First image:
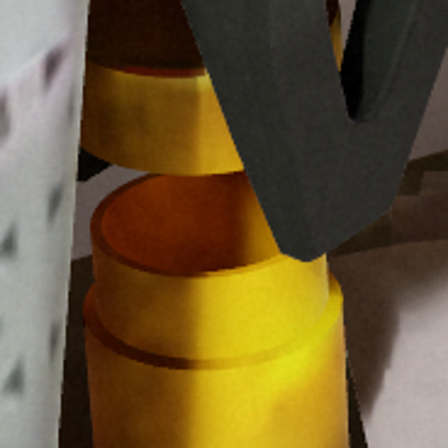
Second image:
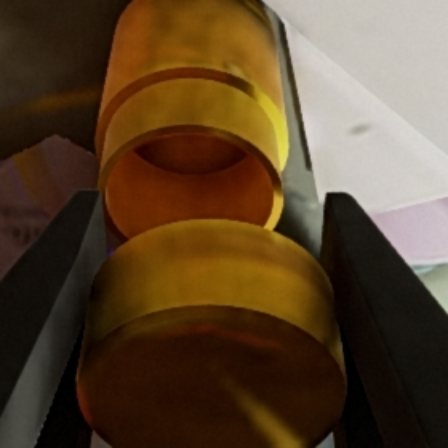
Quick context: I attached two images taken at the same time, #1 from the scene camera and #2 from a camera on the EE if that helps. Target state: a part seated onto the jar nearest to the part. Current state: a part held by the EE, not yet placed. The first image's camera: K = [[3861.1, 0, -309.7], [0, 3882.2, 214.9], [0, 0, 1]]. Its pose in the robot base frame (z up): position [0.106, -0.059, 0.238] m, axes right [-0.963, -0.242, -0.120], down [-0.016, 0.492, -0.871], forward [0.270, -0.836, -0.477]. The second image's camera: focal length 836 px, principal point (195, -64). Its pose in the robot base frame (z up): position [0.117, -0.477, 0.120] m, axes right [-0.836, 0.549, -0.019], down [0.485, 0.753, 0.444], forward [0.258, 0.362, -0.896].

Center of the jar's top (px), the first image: (206, 219)
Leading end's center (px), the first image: (204, 107)
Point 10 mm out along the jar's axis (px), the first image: (201, 134)
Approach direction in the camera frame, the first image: [0.12, 0.87, 0.48]
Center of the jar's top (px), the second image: (189, 198)
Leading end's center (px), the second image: (211, 309)
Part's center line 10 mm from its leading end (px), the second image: (210, 390)
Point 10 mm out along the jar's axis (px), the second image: (187, 259)
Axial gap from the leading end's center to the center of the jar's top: 15.2 mm
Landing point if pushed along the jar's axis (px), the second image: (211, 212)
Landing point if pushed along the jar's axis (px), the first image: (213, 236)
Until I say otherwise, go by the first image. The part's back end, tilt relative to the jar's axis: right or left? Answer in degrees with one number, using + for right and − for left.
-1
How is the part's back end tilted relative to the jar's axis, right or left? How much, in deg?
1° left
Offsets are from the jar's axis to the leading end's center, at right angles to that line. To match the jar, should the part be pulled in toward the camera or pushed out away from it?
Pushed out
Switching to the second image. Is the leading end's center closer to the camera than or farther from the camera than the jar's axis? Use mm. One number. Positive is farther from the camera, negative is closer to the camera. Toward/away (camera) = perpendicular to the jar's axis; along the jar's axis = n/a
2.3
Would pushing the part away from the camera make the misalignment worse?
Yes
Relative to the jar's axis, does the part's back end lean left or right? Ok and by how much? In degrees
0°
